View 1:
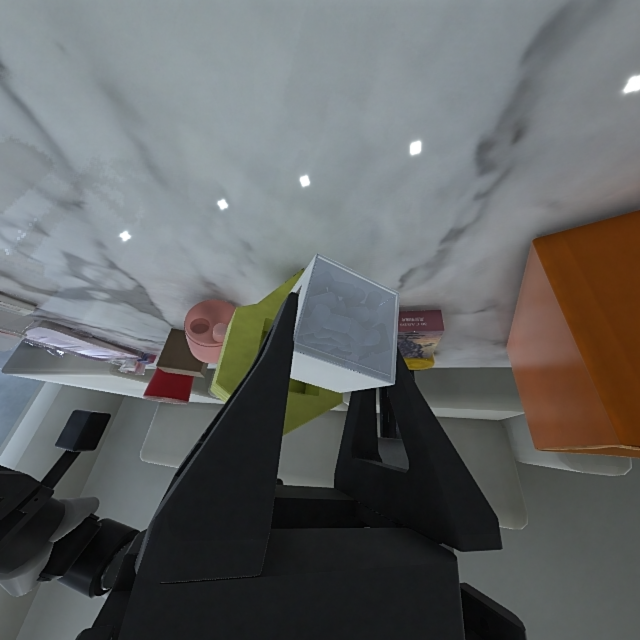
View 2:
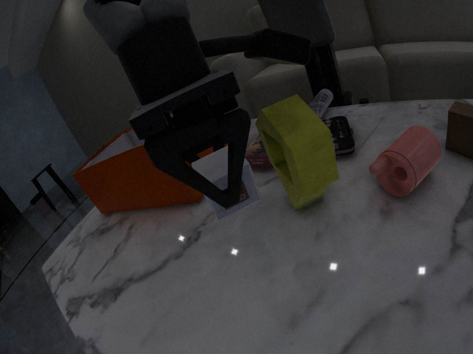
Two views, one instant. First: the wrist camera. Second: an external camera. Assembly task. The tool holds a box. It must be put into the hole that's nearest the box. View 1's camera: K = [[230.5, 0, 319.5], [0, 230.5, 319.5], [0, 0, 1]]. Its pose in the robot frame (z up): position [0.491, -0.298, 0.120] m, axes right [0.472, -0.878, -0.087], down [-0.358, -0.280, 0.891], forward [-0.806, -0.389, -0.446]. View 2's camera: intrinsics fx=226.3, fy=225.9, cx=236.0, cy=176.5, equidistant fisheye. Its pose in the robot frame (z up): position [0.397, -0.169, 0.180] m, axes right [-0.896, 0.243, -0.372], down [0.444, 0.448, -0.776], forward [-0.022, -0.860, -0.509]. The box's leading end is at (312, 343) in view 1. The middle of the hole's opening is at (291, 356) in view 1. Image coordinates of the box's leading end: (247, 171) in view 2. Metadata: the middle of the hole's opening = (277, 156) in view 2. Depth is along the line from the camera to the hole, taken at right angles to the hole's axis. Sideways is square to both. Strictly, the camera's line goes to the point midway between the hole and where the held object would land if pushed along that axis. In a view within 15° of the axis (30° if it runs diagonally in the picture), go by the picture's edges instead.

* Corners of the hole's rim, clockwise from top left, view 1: (265, 317), (323, 334), (318, 396), (251, 385)
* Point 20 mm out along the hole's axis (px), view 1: (304, 348)
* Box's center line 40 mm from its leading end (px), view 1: (350, 319)
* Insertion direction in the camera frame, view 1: [-0.47, 0.36, 0.81]
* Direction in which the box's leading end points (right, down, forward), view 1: [-0.41, 0.34, 0.85]
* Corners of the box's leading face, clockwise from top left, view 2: (232, 142), (250, 163), (262, 200), (245, 176)
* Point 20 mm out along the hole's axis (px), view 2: (258, 165)
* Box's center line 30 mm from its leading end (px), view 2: (217, 185)
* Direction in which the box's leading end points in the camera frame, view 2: [0.89, -0.44, 0.09]
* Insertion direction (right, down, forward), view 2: [0.90, -0.44, 0.02]
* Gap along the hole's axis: 0.0314 m
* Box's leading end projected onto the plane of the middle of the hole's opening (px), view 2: (277, 156)
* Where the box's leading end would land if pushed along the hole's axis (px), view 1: (291, 356)
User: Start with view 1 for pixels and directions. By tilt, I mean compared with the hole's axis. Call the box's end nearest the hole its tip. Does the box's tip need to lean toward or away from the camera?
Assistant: It needs to lean toward the camera.
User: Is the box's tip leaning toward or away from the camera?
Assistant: It's leaning away from the camera.
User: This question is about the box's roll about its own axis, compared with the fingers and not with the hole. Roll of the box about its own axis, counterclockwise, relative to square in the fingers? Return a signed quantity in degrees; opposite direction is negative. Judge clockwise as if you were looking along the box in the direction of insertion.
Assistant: -4
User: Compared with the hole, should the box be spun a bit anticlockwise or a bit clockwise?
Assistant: anticlockwise
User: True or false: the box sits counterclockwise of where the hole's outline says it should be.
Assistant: False.
